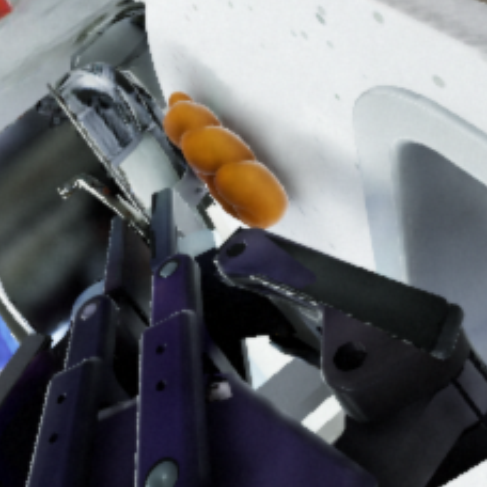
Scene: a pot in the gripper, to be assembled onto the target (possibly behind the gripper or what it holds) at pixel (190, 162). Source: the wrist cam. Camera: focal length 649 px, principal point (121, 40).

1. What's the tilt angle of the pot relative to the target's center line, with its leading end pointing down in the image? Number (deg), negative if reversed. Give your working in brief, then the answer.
Leading end at (137, 205)
50 mm back along its center line: (42, 278)
If it were straight, that would be at (40, 277)
The difference has a component of 1.8 px down in the image
At about 2.45 px/mm, that's 1.8 / 2.45 = 0.7 mm
Its tail end leans asin(0.7 / 50) = 1° that way, so its leading end points up in the image
Answer: -1
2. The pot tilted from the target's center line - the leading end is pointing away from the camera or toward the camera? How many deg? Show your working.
If it were straight, the pot would be seen about 86° from end-on
It's seen about 89° from end-on
Its tail end leans 89 - 86 = 3° away from the camera, so its leading end points toward the camera
Answer: toward, 3°
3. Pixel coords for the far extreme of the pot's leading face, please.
(135, 206)
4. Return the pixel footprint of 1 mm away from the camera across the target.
0.4
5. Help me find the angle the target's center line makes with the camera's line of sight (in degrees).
80°
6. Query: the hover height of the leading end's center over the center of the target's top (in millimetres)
29.8 mm
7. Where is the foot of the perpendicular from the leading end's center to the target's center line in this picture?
(135, 202)
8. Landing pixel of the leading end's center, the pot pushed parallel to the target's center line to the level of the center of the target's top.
(192, 165)
